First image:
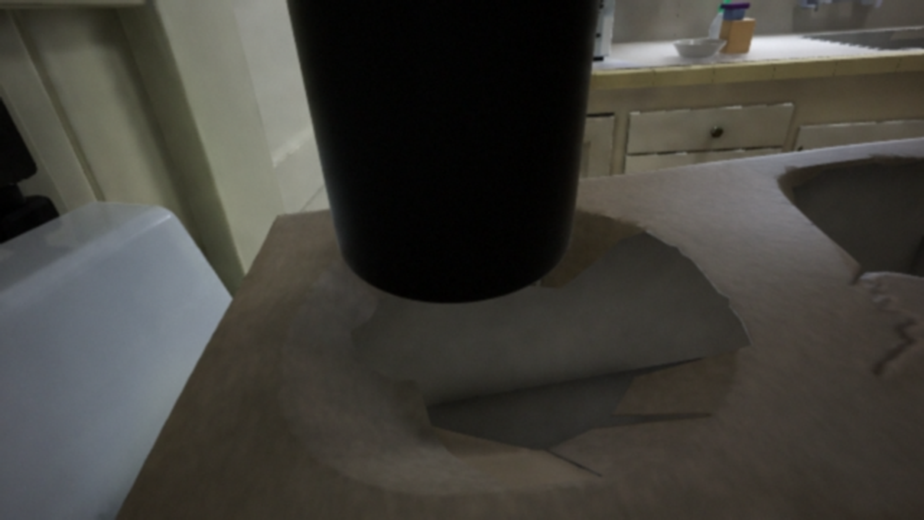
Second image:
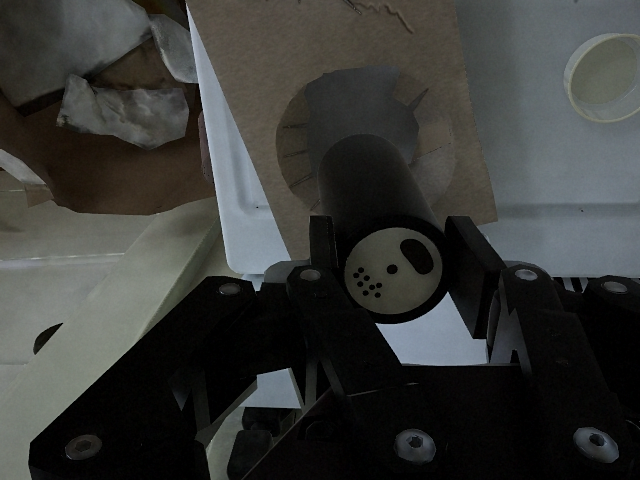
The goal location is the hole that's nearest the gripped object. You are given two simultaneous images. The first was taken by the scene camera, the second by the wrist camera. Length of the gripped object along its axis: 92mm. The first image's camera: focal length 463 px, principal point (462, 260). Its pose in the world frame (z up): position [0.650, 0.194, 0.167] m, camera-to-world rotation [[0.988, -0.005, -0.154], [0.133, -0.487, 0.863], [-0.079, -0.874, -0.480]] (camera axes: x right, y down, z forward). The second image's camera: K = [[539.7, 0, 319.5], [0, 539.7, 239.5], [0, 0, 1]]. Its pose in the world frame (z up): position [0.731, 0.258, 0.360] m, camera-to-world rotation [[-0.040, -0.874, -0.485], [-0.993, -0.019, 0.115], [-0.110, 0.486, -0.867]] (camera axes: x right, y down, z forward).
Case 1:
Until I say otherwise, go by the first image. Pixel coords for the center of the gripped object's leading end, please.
(455, 229)
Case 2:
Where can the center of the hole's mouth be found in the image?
(498, 293)
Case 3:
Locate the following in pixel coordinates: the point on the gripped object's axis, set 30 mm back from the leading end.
(446, 49)
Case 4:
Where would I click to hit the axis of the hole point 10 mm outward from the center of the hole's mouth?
(496, 246)
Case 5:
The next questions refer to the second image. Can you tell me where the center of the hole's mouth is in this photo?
(364, 151)
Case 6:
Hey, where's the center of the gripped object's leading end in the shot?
(361, 176)
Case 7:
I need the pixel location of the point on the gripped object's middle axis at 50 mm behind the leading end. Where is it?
(375, 219)
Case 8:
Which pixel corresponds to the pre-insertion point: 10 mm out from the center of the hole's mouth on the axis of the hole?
(364, 159)
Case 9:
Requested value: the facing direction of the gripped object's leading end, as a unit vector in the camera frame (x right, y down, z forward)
[-0.03, -0.42, 0.91]
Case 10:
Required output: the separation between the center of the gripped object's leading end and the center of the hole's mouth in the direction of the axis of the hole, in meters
0.0131 m
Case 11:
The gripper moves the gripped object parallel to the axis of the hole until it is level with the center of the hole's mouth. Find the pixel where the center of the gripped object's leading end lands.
(363, 166)
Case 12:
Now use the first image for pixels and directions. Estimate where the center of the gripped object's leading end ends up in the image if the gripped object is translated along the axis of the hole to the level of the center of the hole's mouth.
(460, 291)
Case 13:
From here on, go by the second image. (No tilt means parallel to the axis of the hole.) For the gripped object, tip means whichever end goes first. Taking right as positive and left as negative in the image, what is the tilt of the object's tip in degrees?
-8°
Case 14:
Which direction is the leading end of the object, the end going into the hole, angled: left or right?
left
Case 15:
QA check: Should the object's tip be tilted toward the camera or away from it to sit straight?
The tip should be tilted 5° toward the camera.
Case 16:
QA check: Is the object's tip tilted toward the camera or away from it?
The tip is tilted 5° away from the camera.
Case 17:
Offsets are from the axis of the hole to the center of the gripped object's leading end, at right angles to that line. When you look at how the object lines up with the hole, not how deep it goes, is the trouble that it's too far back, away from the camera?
Yes
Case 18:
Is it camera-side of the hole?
No.
